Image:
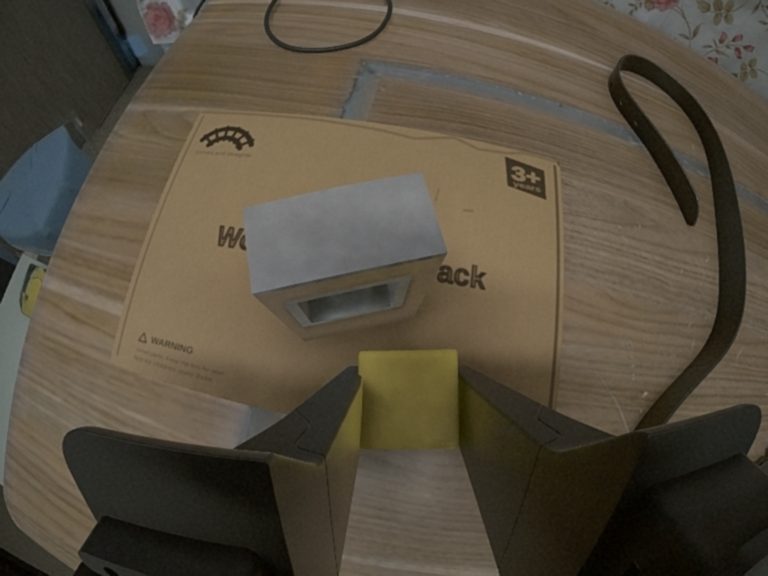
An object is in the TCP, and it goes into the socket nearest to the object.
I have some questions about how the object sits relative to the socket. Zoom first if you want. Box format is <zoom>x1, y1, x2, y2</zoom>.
<zoom>220, 180, 600, 560</zoom>
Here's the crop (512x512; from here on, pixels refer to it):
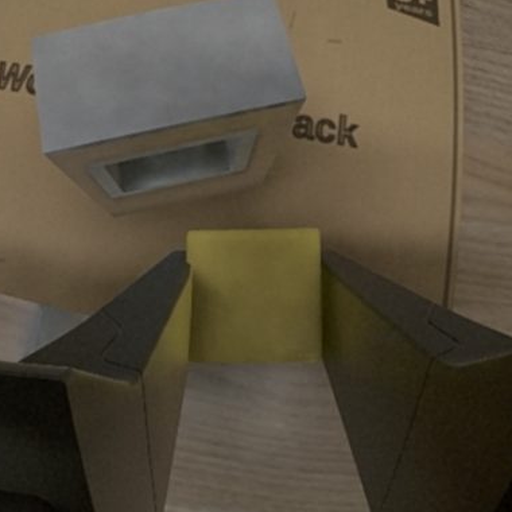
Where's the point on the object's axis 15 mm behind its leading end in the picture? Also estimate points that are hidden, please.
(255, 306)
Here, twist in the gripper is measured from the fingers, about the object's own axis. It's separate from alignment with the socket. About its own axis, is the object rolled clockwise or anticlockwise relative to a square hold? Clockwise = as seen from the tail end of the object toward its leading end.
anticlockwise
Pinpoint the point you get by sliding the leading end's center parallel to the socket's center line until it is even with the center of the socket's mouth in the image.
(234, 154)
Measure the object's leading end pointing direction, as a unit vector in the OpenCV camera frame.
[0.00, -0.96, 0.28]
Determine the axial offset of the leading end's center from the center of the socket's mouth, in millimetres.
18.3
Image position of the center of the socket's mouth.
(175, 167)
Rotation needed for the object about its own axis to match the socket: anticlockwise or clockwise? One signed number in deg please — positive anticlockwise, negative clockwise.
-7.8
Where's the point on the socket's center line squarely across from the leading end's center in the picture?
(193, 250)
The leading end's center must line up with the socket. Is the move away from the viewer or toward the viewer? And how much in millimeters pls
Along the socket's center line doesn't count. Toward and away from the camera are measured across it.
0.6 mm toward
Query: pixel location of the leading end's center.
(254, 236)
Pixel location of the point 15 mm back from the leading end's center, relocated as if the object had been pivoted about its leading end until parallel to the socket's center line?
(271, 304)
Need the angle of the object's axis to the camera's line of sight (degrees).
83.7
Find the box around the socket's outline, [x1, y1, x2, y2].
[103, 136, 240, 193]
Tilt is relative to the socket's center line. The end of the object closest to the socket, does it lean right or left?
It leans right.
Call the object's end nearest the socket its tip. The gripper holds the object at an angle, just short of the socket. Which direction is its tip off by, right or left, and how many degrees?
Right, 13.1 degrees
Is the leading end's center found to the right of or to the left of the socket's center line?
right
